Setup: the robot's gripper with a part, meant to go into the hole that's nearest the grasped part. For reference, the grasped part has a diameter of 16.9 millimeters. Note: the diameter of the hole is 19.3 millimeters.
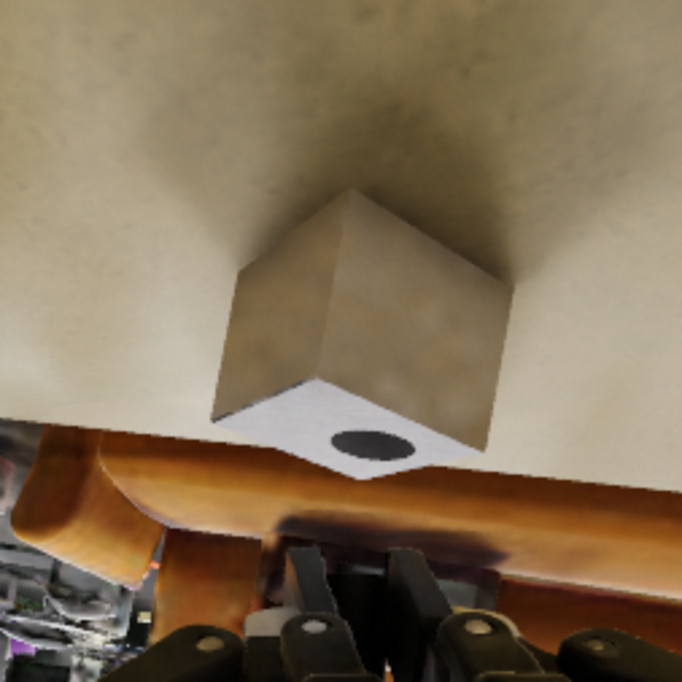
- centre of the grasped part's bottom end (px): (350, 580)
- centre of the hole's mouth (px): (372, 446)
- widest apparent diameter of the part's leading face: 76 px
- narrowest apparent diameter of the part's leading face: 15 px
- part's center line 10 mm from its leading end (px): (350, 623)
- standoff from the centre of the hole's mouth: 31.2 mm
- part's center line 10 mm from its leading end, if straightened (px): (342, 623)
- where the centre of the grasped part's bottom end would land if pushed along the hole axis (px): (374, 446)
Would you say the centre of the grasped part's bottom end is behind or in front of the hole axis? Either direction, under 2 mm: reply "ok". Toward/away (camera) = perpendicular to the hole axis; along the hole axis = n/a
ok
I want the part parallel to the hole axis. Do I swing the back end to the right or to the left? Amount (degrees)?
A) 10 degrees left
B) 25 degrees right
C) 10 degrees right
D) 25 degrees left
A
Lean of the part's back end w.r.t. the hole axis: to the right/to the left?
right
